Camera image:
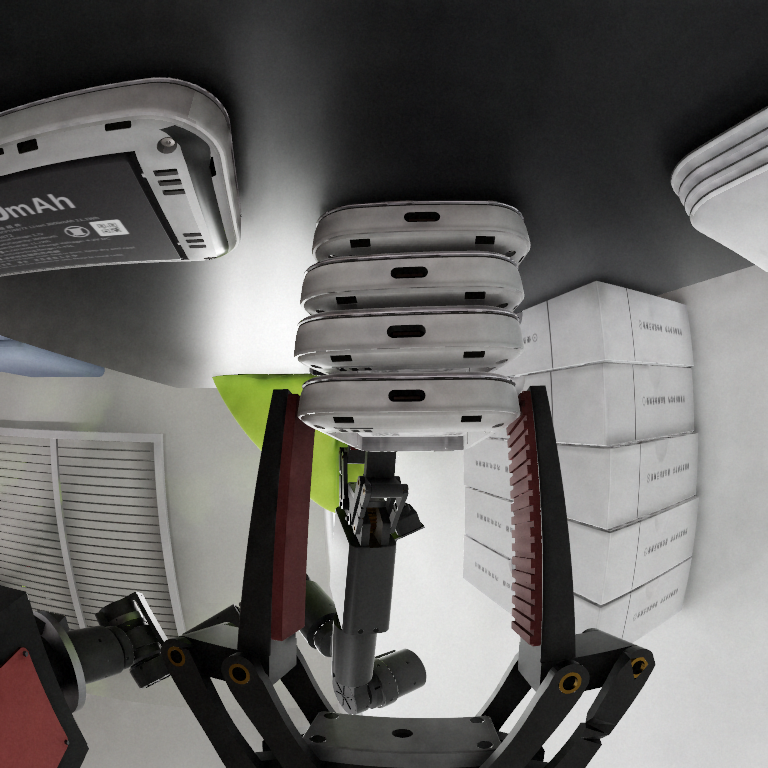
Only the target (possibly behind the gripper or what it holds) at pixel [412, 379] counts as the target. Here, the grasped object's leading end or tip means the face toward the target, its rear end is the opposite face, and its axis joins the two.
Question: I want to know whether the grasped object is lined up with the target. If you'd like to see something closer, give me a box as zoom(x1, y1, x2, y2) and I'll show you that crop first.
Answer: zoom(260, 190, 710, 640)
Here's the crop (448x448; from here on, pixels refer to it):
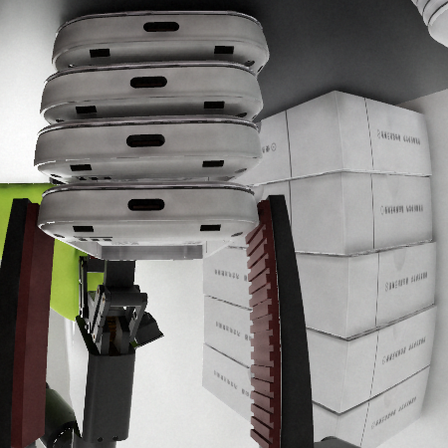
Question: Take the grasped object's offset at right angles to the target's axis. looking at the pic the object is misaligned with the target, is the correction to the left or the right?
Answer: to the right
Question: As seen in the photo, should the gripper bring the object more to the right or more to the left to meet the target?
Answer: It should bring it more to the right.
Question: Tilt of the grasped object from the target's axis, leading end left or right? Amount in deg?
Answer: 1 deg right
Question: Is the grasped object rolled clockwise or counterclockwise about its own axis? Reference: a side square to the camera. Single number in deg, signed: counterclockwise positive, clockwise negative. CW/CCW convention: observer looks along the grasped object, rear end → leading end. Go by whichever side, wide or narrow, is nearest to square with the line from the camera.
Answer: 1
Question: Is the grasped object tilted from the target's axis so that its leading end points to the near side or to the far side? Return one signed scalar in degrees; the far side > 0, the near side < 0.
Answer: 10
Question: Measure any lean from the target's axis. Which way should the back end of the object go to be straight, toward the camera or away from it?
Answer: Away from the camera, by 10°.
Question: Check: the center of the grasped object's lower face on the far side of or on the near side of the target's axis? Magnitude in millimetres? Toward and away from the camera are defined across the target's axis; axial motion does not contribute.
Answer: Hard to tell from this view: probably between 1 mm to the far side and 20 mm to the far side. A closer look or another angle would help.
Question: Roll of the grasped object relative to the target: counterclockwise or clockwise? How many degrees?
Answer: 0 deg
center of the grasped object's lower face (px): [150, 214]
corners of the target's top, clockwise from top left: [34, 174], [262, 168], [209, 196], [98, 198]
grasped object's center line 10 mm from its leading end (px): [150, 240]
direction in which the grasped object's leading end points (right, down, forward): [0.01, -0.97, 0.24]
